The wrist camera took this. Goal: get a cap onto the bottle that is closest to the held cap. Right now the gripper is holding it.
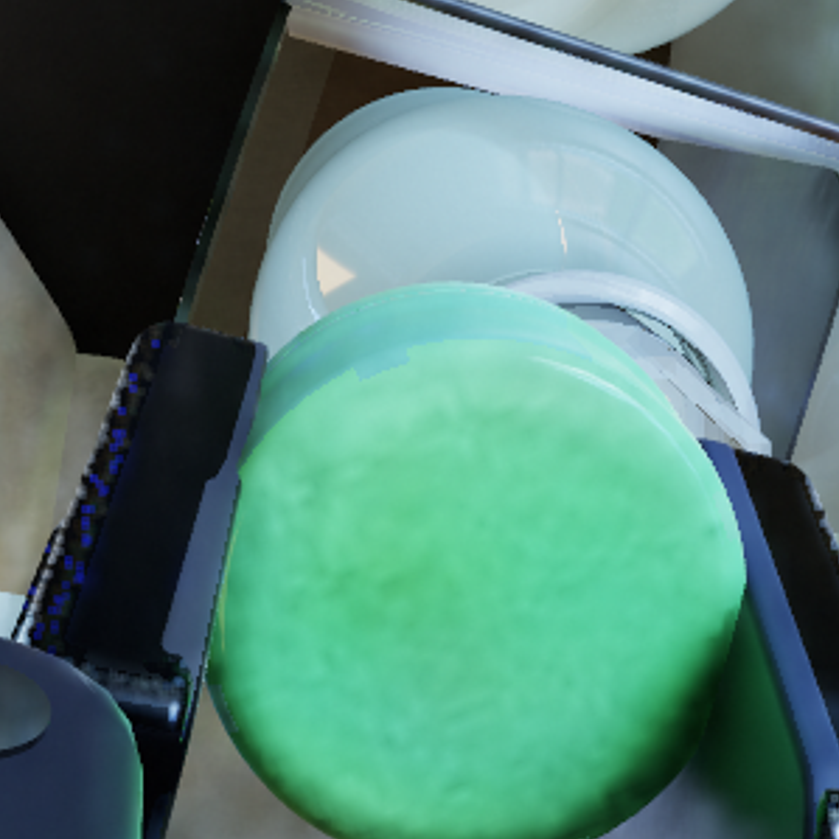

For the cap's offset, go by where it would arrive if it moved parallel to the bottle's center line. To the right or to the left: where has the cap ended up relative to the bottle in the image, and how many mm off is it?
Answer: To the left, 11 mm

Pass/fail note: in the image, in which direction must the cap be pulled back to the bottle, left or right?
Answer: Right

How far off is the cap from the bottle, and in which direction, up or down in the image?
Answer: 3 mm up

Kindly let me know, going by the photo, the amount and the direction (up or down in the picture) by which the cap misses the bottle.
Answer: Up, 3 mm
